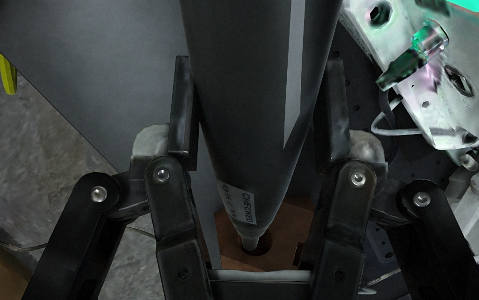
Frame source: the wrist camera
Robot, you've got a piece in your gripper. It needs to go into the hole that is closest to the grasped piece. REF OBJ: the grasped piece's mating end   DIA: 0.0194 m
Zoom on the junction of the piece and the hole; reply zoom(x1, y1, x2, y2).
zoom(190, 160, 310, 280)
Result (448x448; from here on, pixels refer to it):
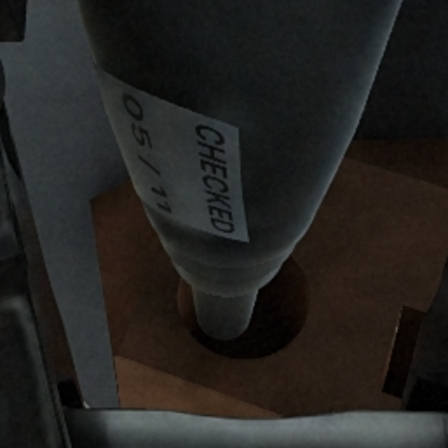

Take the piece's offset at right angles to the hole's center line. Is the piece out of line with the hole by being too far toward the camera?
Yes

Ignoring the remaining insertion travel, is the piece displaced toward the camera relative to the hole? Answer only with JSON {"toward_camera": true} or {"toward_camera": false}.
{"toward_camera": true}

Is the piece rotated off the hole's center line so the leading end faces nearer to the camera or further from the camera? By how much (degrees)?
3.0° further

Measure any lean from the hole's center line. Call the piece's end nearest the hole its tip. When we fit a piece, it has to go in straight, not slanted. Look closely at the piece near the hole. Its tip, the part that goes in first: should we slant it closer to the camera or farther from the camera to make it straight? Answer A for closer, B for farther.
A

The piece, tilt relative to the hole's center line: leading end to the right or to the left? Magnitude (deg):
0.4° left
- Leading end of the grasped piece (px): (223, 314)
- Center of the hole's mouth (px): (243, 296)
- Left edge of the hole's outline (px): (177, 293)
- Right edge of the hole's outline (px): (310, 298)
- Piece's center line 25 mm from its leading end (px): (225, 254)
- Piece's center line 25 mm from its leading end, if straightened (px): (224, 247)
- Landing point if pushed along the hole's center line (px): (223, 321)
